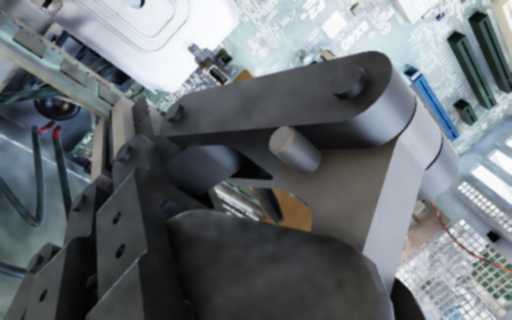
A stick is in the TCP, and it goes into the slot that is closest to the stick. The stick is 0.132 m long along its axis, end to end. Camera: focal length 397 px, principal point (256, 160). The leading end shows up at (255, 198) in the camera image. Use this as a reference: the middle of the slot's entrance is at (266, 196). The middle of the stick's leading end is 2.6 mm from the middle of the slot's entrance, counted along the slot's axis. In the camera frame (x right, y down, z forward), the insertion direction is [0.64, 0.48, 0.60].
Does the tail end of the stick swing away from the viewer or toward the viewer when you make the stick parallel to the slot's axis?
toward

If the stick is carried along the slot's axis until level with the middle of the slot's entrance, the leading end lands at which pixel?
(259, 200)

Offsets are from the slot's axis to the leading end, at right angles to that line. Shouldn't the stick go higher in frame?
Yes

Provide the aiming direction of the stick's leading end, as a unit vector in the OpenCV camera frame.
[0.65, 0.49, 0.57]

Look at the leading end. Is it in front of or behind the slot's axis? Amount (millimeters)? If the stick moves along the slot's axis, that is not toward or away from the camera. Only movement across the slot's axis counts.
2.6 mm behind

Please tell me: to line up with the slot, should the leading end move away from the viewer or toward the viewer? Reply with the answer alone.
toward

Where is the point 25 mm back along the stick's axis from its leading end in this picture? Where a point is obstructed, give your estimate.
(218, 173)

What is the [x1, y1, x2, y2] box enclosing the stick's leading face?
[245, 179, 266, 220]
